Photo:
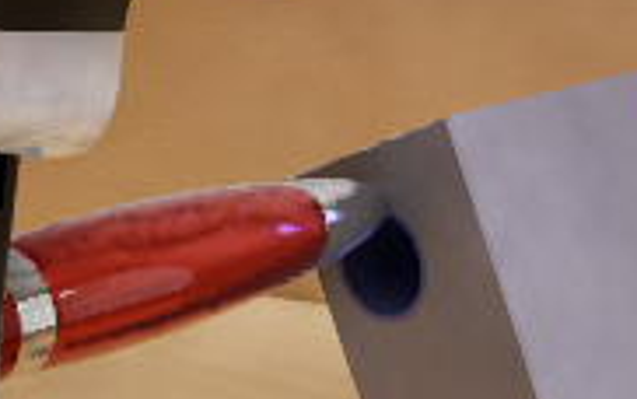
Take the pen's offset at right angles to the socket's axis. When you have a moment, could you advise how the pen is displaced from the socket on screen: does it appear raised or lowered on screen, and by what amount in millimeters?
Raised, 6.5 mm
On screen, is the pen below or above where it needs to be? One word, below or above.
above
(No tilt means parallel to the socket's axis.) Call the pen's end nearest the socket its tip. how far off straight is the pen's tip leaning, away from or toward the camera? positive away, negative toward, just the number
+6°
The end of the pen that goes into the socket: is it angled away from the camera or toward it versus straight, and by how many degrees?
Away from the camera, 6°
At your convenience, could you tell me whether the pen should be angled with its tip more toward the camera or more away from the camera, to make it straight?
Toward
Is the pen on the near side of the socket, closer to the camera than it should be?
Yes
